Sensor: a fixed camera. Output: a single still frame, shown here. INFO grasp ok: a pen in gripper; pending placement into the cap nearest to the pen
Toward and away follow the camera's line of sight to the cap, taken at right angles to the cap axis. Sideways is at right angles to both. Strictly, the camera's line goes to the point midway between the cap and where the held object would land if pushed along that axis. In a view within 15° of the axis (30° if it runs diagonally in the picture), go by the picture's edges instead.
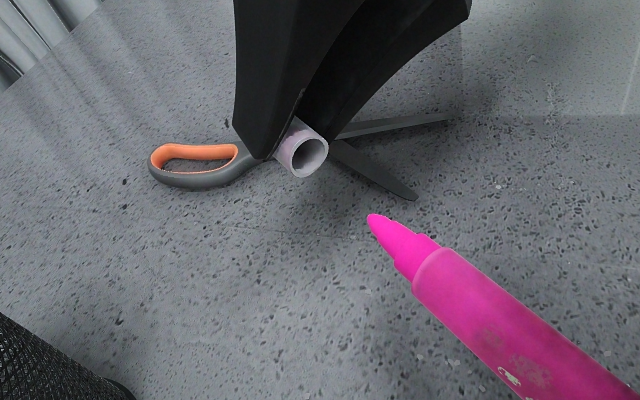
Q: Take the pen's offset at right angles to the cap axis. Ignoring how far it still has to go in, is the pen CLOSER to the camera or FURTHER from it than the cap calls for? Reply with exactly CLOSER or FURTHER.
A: FURTHER
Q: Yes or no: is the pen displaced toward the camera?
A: No
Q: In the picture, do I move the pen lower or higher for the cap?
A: Move it higher in the picture.
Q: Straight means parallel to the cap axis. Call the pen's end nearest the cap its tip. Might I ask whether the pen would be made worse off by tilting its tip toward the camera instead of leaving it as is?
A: No
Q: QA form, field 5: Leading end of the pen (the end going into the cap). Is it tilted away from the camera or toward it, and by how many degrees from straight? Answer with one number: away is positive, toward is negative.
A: 2°
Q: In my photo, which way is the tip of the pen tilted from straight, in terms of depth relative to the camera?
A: Away from the camera
